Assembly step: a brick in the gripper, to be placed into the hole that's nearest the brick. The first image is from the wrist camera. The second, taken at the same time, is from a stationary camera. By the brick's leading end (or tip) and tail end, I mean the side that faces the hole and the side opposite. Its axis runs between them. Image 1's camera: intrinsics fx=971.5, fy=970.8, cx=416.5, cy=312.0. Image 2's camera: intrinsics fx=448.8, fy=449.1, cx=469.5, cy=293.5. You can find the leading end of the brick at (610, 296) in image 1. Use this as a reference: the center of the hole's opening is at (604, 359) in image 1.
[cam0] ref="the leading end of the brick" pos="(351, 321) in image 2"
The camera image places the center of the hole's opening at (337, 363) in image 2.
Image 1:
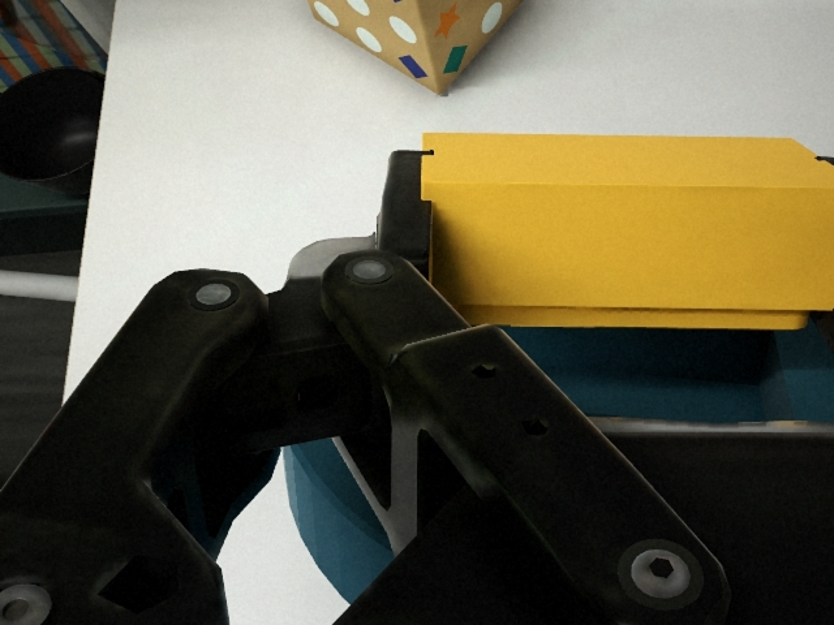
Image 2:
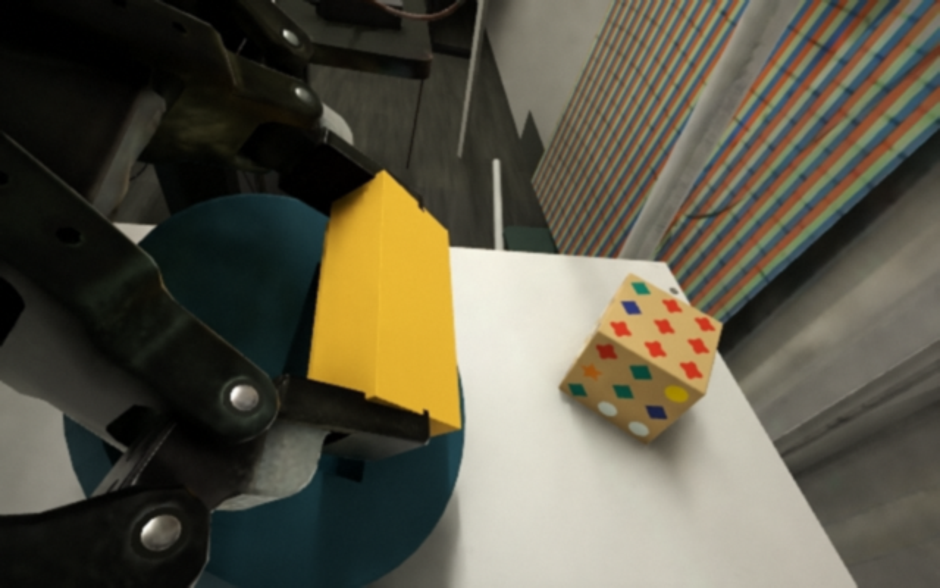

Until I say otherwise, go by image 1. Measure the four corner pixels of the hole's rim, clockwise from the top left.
(446, 299), (772, 327), (797, 434), (419, 395)
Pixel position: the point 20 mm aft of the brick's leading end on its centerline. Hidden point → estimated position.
(621, 181)
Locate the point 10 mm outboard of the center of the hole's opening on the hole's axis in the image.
(610, 315)
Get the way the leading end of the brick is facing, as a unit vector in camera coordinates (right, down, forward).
[-0.01, 0.92, 0.39]
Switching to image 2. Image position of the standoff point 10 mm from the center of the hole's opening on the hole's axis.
(357, 352)
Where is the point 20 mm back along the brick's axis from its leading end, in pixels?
(408, 298)
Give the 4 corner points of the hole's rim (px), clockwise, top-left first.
(317, 261), (390, 307), (361, 483), (256, 450)
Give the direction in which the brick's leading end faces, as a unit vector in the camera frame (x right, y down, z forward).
[-0.86, 0.33, 0.40]
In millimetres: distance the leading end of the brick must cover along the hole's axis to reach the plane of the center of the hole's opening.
20 mm
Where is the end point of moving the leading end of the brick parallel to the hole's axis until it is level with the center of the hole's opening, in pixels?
(310, 347)
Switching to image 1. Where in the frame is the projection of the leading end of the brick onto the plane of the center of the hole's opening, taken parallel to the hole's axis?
(598, 392)
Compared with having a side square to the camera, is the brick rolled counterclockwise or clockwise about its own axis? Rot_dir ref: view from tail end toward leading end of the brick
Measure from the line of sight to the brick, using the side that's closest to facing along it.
Counterclockwise
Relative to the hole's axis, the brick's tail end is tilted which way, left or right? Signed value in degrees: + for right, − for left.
-1
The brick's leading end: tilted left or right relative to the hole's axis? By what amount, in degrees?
Right, 1 degree
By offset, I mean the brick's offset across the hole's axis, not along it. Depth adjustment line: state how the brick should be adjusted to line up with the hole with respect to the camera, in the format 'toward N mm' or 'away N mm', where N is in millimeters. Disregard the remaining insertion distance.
away 10 mm
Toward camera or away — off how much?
10 mm toward the camera.
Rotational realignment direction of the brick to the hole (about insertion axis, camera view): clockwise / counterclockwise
clockwise
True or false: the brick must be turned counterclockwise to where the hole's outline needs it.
False
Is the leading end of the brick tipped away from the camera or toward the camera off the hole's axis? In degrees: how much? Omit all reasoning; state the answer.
Toward, 10 degrees
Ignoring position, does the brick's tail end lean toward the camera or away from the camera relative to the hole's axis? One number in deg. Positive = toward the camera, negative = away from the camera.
-10
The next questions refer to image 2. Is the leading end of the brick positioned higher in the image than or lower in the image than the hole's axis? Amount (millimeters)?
Higher, 9 mm
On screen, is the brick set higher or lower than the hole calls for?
higher
